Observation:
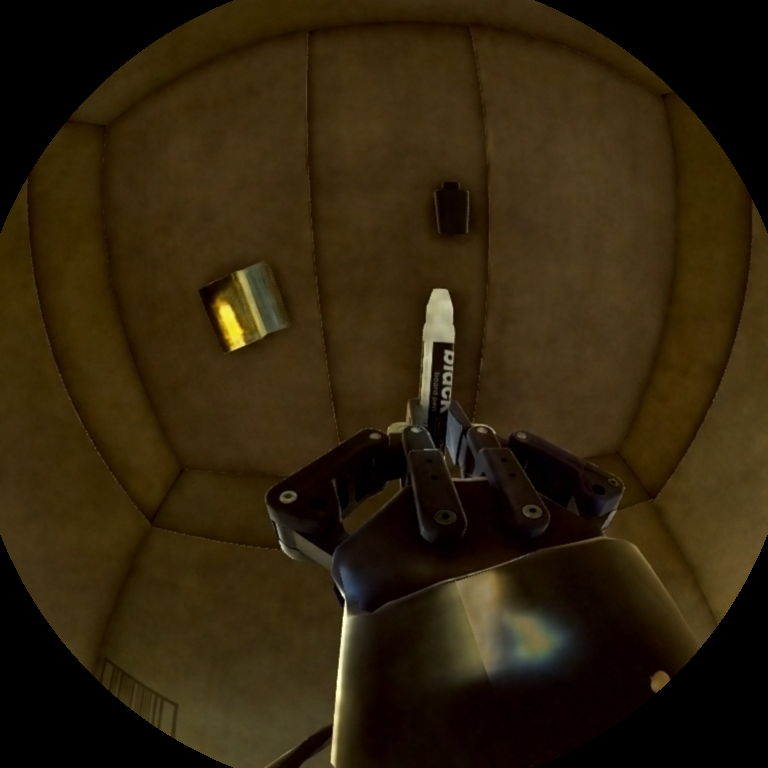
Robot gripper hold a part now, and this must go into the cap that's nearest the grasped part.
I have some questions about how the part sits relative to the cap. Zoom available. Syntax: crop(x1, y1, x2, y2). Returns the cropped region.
crop(370, 180, 580, 390)
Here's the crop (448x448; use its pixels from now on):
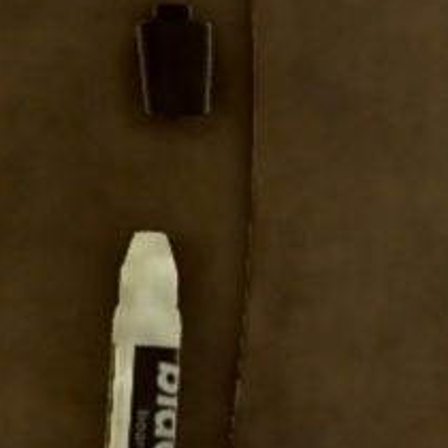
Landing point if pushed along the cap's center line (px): (148, 111)
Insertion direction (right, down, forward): [-0.06, -0.88, -0.48]
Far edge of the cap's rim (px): (176, 113)
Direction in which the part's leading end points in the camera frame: [0.04, -0.99, -0.15]

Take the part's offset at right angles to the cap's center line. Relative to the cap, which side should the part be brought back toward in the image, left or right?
Right

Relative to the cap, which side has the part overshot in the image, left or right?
Left
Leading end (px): (150, 235)
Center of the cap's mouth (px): (177, 112)
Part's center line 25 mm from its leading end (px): (146, 331)

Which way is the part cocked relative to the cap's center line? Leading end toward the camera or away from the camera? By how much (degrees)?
21° away

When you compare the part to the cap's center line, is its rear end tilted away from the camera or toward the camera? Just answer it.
Toward
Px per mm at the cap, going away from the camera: 0.1
